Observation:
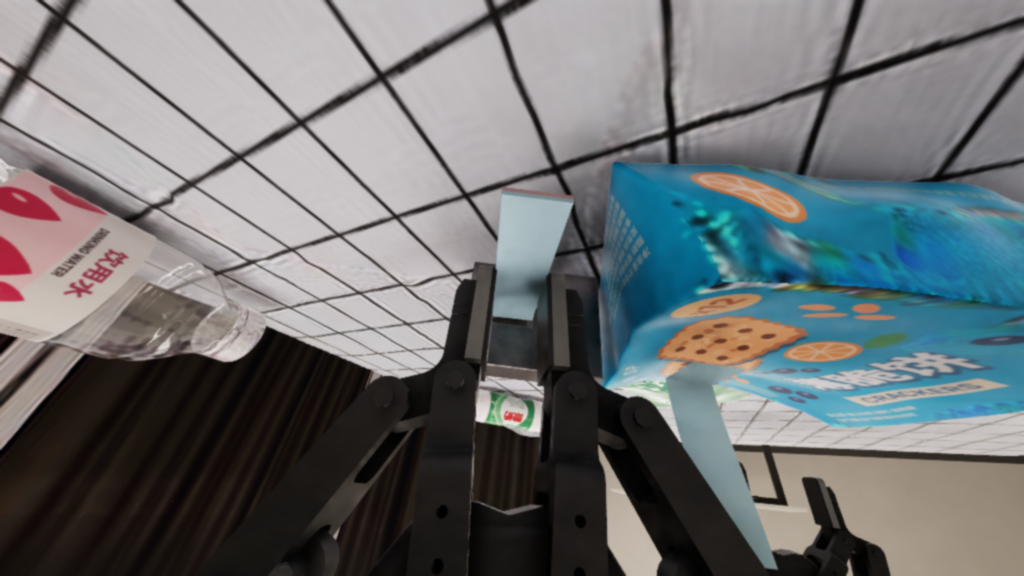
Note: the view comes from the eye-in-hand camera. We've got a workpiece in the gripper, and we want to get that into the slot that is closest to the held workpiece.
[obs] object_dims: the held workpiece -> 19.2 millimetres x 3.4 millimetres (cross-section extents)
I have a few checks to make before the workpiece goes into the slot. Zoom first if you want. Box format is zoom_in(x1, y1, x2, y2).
zoom_in(450, 200, 600, 350)
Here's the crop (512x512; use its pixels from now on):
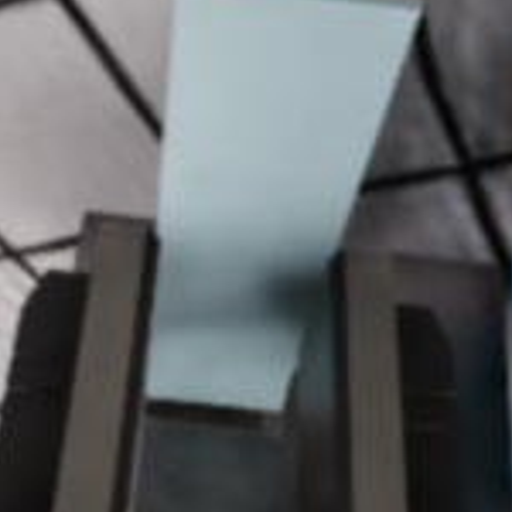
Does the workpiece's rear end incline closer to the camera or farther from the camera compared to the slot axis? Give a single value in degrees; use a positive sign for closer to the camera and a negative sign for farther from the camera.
2
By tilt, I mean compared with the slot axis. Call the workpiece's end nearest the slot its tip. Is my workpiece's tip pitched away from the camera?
Yes.
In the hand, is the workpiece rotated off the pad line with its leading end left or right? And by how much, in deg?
0°
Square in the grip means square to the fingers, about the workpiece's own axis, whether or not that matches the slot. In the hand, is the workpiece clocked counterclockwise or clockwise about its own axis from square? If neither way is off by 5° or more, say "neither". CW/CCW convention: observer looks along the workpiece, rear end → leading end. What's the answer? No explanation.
neither
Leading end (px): (213, 393)
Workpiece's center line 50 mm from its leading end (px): (257, 181)
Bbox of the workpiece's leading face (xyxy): [142, 374, 282, 411]
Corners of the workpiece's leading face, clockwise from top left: (145, 374), (282, 389), (281, 411), (142, 396)
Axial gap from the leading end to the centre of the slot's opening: 2.1 mm
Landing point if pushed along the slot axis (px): (211, 400)
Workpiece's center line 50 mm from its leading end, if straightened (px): (251, 162)
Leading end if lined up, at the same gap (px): (188, 392)
